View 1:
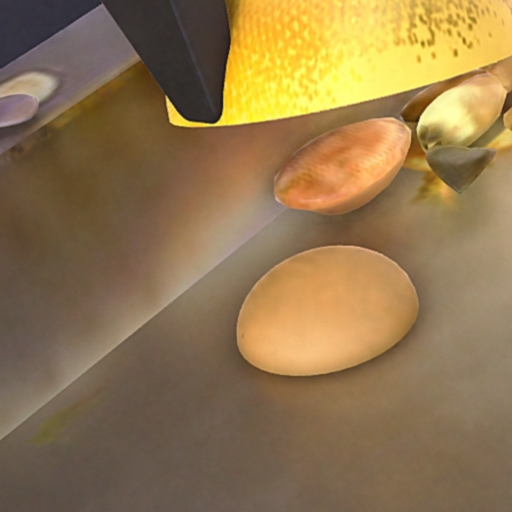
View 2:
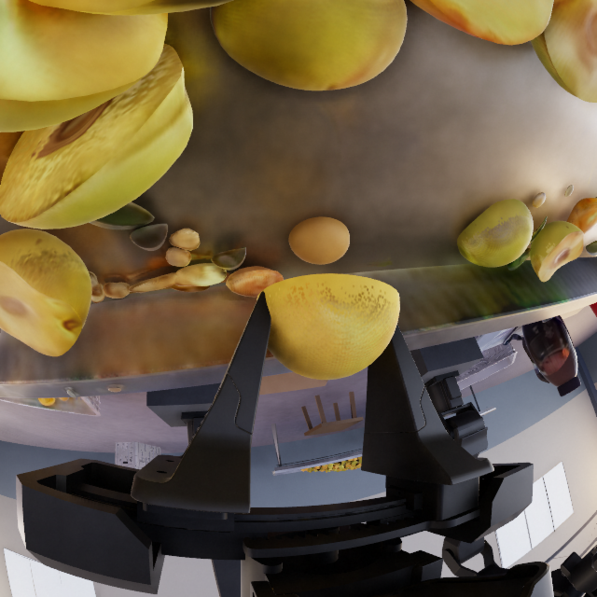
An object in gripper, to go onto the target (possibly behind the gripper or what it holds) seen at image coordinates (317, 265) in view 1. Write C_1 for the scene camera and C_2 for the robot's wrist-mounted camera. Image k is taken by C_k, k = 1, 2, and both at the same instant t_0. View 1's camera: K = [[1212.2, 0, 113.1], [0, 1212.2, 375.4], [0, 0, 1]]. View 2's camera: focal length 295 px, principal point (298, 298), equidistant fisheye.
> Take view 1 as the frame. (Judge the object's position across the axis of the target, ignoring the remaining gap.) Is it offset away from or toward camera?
Away

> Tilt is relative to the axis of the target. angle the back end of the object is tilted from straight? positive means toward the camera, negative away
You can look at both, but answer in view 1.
-19°

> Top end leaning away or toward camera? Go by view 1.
away

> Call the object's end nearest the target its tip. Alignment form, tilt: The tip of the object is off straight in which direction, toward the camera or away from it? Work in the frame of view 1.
The tip is off straight by 19° toward the camera.

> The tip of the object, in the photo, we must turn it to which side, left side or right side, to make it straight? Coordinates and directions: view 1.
left

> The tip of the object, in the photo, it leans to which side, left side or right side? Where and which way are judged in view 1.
right

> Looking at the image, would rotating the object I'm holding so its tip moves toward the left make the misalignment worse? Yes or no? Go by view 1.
No

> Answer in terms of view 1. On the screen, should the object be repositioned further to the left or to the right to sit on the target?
It should be repositioned further to the left.
